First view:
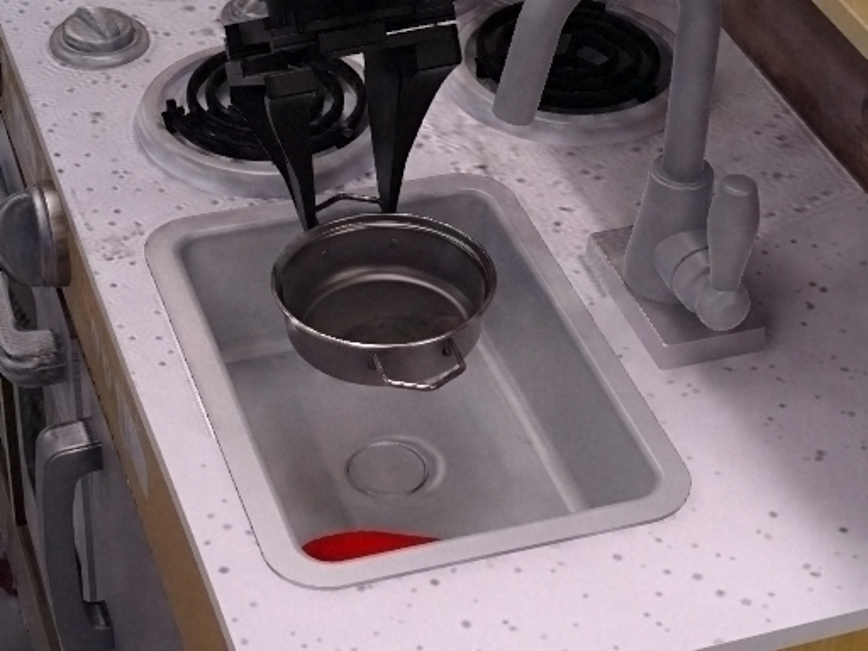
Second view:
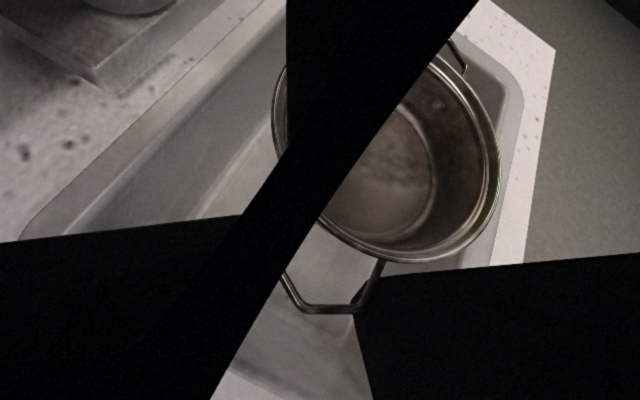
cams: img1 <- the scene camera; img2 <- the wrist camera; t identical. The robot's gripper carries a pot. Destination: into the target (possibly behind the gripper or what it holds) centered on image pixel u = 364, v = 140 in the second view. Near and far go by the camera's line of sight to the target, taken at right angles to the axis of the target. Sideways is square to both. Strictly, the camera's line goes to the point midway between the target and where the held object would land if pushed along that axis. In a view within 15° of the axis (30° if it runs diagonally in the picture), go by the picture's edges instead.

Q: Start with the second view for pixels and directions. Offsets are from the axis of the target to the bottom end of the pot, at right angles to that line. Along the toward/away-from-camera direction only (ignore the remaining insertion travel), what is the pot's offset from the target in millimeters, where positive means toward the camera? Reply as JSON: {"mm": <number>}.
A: {"mm": 12.4}
